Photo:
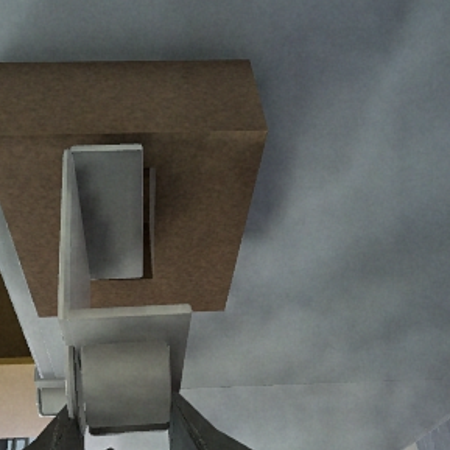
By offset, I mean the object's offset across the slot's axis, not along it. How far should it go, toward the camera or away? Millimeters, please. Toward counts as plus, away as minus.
-20 mm
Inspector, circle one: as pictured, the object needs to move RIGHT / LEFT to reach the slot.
Right
